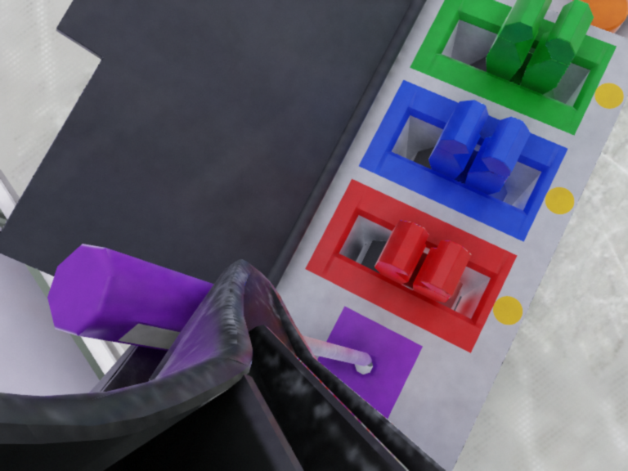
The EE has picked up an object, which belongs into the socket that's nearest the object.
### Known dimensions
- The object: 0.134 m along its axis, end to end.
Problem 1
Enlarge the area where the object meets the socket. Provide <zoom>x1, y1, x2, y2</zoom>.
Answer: <zoom>310, 320, 410, 420</zoom>
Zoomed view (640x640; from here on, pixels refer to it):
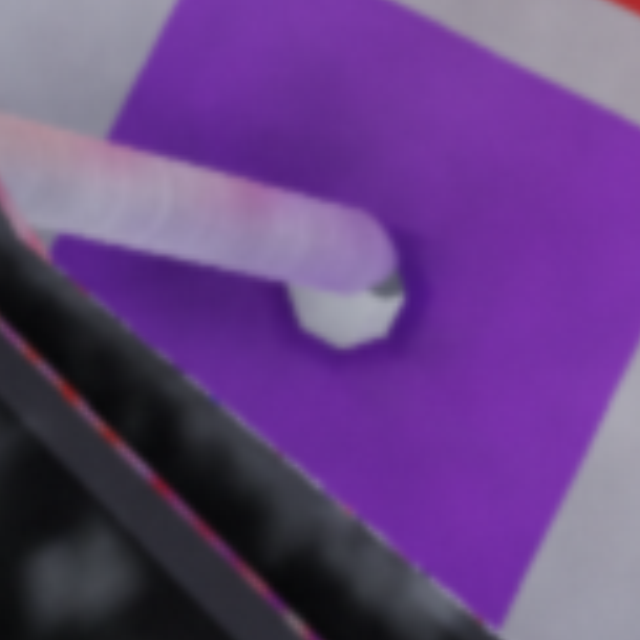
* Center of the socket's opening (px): (344, 290)
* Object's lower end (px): (377, 259)
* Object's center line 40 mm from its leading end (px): (49, 178)
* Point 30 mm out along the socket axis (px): (319, 310)
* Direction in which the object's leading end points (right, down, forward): [0.49, 0.28, 0.82]
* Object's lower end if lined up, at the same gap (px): (341, 292)
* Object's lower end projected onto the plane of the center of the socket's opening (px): (379, 257)
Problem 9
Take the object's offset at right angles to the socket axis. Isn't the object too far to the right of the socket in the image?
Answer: Yes
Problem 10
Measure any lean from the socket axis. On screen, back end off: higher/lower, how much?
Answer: Higher, 7.2°
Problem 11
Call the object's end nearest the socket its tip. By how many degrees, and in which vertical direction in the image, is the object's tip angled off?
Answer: 7.2° down
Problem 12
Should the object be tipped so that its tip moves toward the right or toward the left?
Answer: Its tip should move toward the left.
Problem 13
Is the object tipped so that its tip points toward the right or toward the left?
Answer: Its tip points toward the right.
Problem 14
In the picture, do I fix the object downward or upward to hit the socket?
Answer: Fix it downward in the picture.
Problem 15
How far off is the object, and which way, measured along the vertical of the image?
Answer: 2.0 mm toward the top
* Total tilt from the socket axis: 23.5 degrees
